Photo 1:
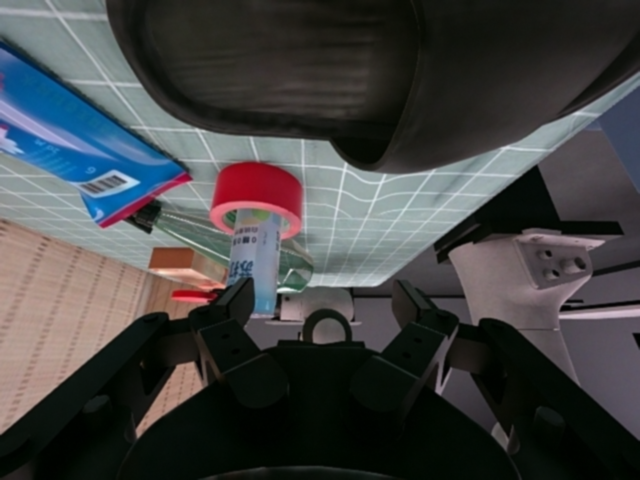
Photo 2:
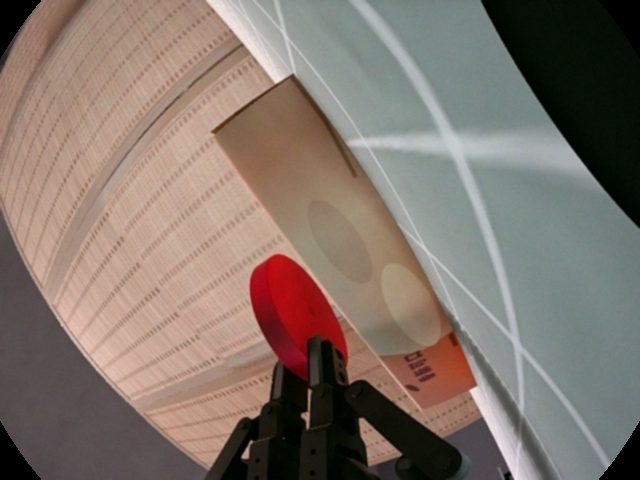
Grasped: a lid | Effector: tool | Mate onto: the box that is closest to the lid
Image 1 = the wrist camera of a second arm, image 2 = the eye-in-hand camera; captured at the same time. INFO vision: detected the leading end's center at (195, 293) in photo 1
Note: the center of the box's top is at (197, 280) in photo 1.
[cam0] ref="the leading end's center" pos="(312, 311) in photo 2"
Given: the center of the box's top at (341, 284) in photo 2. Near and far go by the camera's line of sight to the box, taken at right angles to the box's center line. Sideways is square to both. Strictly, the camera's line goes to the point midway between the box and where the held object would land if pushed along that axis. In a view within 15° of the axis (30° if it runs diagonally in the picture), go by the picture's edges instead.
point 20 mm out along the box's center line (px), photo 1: (195, 289)
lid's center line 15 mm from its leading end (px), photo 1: (194, 299)
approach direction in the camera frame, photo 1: [0.01, -0.93, 0.37]
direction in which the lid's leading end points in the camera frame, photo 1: [0.01, -0.93, 0.37]
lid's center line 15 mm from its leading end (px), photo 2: (295, 320)
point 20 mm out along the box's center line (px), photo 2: (317, 298)
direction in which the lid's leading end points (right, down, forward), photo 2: [0.82, -0.54, -0.18]
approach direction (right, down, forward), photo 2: [0.82, -0.54, -0.17]
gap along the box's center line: 29.1 mm
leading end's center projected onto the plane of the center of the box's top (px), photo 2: (347, 291)
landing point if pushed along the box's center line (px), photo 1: (198, 281)
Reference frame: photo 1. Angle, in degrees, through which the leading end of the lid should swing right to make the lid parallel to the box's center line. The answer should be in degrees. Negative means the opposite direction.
0
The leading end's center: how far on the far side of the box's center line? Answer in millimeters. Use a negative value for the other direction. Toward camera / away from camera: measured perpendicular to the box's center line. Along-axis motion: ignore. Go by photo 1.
+6.9
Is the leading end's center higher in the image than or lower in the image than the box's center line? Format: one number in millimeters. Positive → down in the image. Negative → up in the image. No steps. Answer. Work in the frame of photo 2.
+6.2
